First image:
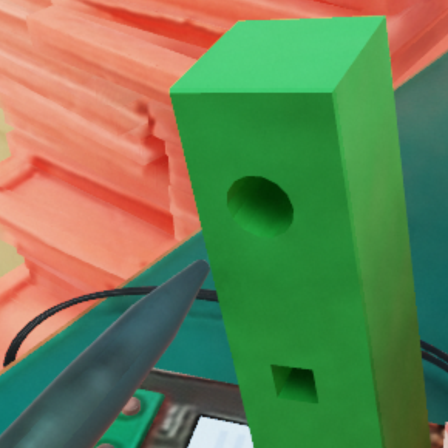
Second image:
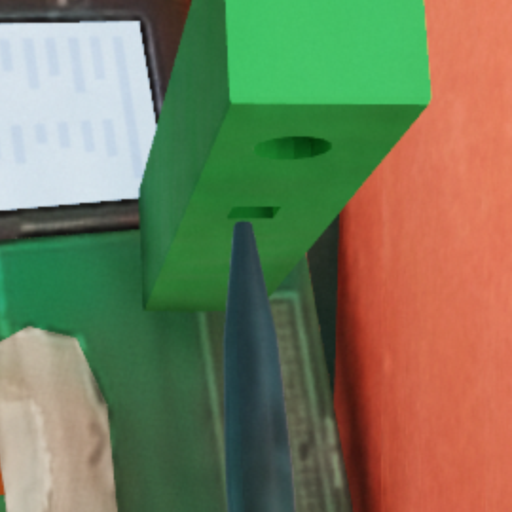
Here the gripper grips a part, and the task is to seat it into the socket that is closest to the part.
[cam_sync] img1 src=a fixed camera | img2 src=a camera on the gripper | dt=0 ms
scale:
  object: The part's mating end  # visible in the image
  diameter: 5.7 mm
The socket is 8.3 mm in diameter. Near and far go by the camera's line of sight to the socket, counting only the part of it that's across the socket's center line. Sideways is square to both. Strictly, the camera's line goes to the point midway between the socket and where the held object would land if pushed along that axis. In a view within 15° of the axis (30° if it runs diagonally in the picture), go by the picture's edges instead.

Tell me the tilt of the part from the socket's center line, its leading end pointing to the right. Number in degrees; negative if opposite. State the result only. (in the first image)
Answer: +3.7
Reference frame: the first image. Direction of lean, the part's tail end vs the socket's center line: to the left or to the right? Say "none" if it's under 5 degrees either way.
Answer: none
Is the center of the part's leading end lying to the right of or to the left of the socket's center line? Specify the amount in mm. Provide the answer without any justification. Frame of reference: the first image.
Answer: left, 1.5 mm
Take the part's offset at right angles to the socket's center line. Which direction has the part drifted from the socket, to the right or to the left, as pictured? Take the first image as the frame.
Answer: It has drifted to the left.
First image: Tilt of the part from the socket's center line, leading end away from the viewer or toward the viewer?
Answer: away
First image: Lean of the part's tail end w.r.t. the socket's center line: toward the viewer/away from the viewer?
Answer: toward
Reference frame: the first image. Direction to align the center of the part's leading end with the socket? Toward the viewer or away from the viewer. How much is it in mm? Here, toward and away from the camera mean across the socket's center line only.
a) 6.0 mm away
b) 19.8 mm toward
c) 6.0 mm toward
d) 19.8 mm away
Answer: c
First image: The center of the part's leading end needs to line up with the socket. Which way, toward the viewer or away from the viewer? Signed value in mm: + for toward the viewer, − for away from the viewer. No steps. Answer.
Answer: +6.0
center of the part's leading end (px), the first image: (203, 265)
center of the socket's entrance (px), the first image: (259, 207)
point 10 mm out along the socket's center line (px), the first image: (225, 256)
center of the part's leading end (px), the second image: (242, 222)
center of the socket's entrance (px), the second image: (292, 148)
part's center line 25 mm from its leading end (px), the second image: (258, 462)
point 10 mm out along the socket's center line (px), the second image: (297, 243)
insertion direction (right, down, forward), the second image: [-0.05, -0.97, 0.23]
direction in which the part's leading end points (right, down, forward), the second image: [-0.08, -0.94, 0.33]
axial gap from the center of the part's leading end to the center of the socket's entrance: 6.9 mm
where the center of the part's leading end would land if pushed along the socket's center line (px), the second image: (239, 158)
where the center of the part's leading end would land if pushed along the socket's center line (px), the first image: (227, 232)
